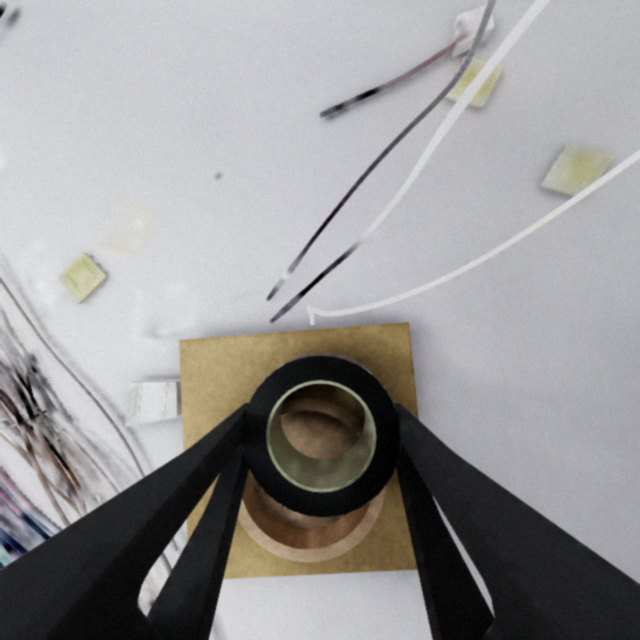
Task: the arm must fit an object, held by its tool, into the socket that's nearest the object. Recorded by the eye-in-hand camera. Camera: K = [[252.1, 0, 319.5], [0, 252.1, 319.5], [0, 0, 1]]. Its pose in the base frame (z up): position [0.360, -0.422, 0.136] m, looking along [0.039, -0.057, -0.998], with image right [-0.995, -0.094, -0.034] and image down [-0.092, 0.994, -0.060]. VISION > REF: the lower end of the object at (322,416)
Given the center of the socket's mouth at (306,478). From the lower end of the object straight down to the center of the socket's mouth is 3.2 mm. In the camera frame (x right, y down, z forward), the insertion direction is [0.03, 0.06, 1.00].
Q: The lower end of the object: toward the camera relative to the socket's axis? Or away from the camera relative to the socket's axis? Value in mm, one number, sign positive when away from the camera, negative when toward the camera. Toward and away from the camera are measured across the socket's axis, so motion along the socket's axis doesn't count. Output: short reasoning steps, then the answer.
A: Leading end at (322,416), socket at (306,478)
Gap along the axis ≈ 3.2 mm
Pushed straight in, it lands at (322,413)
Its miss has a component of 66.7 px toward the camera
Scale that way ≈ 2.27 px/mm
Offset = 66.7 / 2.27 = 29.4 mm
=> -29.4
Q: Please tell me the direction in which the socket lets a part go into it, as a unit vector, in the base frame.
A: [0.00, 0.00, -1.00]
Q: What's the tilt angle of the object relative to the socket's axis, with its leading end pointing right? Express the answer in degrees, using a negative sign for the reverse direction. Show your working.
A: Leading end at (322,416)
20 mm back along its center line: (320,434)
If it were straight, that would be at (321,433)
The difference has a component of 0.3 px left
At about 2.77 px/mm, that's 0.3 / 2.77 = 0.1 mm
Its rear end leans asin(0.1 / 20) = 0° that way
=> 0
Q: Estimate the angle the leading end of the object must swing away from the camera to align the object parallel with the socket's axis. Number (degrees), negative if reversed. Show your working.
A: Leading end at (322,416)
20 mm back along its center line: (320,434)
If it were straight, that would be at (321,433)
The difference has a component of 1.2 px away from the camera
At about 2.82 px/mm, that's 1.2 / 2.82 = 0.4 mm
Its rear end leans asin(0.4 / 20) = 1° that way, so its leading end points toward the camera
=> +1
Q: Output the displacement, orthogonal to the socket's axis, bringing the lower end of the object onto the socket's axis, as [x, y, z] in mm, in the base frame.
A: [4.7, 29.2, 0.0]
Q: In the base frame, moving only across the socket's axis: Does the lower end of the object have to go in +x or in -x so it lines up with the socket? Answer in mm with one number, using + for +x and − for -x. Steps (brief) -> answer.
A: Move right ≈ -3.8 mm, along [-1.00, 0.03, 0.00]
Move away from the camera ≈ 29.3 mm, along [0.03, 1.00, 0.00]
x: -3.8 × -1.0 + 29.3 × 0.03 = 4.7 mm
=> +4.7
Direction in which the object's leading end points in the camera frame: [0.04, 0.04, 1.00]
